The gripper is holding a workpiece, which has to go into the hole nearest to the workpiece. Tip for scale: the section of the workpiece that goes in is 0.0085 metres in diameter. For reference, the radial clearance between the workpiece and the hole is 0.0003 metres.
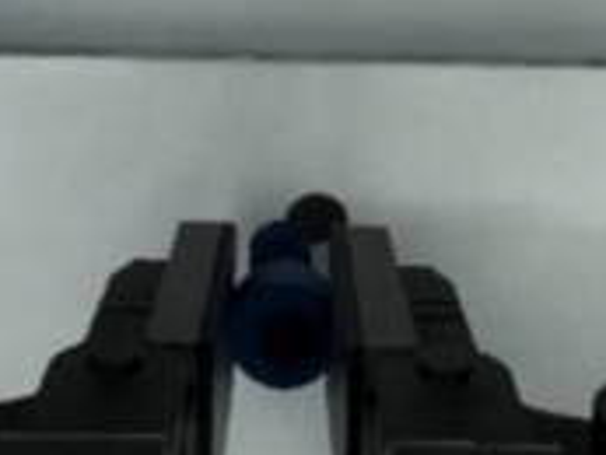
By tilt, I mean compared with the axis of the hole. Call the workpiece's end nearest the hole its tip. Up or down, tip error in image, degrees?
Up 11°
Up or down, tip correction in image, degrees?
Down 11°
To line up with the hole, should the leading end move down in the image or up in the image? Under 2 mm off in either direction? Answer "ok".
up
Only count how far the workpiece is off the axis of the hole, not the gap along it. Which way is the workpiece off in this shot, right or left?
It's off to the left.
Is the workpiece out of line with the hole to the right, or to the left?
left
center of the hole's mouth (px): (316, 226)
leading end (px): (279, 248)
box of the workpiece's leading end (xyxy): [248, 218, 310, 278]
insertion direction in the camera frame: [-0.01, 0.05, 1.00]
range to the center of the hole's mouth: 17.9 cm
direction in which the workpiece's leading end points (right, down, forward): [-0.04, -0.15, 0.99]
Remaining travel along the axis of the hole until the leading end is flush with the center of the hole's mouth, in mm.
Unclear when looking along the axis: roughly 0 to 17 mm. A look from the side would help.
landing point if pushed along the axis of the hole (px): (279, 246)
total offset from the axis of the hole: 6 mm
